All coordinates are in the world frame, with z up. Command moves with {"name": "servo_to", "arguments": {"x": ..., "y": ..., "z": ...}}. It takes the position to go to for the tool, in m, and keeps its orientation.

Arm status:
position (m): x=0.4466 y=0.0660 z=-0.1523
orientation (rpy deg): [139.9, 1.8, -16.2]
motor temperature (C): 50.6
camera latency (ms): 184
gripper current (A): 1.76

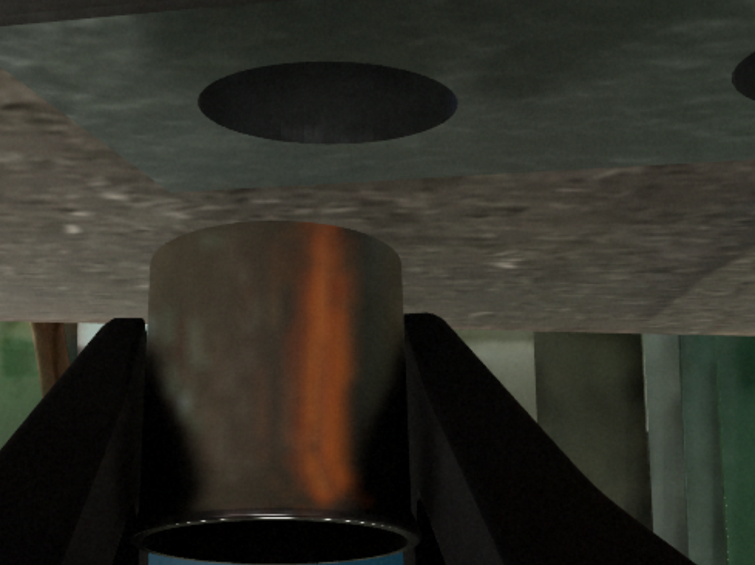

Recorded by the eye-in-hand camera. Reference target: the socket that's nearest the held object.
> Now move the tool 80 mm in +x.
{"name": "servo_to", "arguments": {"x": 0.5266, "y": 0.0660, "z": -0.1523}}

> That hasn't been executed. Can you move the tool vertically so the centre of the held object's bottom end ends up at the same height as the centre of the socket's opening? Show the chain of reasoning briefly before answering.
Now at x=0.4466 y=0.0660 z=-0.1523
Move by x=0.0000 y=0.0000 z=-0.0138
x: 0.4466 + 0.0000 = 0.4466
y: 0.0660 + 0.0000 = 0.0660
z: -0.1523 - 0.0138 = -0.1661
Answer: {"name": "servo_to", "arguments": {"x": 0.4466, "y": 0.0660, "z": -0.1661}}
